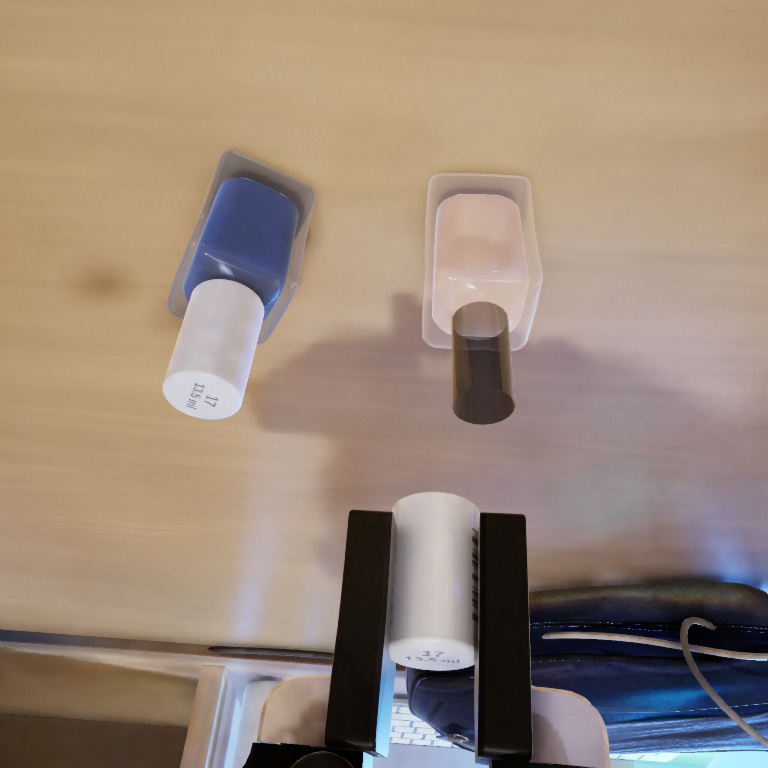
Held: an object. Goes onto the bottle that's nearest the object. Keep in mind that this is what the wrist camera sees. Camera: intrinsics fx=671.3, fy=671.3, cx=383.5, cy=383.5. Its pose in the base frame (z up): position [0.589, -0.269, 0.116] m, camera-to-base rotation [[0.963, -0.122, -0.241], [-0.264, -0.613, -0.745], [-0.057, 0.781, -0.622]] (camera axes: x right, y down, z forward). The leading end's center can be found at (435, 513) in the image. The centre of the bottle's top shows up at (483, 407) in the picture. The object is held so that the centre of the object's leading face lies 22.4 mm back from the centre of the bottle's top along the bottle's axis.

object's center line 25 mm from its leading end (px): (432, 642)
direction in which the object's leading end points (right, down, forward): [0.07, -0.78, 0.62]
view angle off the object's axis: 62 deg
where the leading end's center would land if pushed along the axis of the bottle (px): (436, 420)
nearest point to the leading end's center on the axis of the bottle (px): (487, 501)
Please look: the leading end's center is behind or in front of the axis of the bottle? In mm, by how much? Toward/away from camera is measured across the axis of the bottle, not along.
behind, 4.6 mm
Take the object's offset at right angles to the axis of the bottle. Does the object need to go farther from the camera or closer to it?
Closer to the camera, by 4.6 mm.
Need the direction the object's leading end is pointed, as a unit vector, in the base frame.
[0.01, 0.00, -1.00]
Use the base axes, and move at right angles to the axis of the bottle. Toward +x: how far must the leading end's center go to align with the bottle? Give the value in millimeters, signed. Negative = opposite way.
10.6
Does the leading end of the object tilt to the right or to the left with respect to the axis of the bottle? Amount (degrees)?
right, 1 deg
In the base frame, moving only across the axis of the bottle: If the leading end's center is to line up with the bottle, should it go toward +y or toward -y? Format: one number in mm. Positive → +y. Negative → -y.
2.8
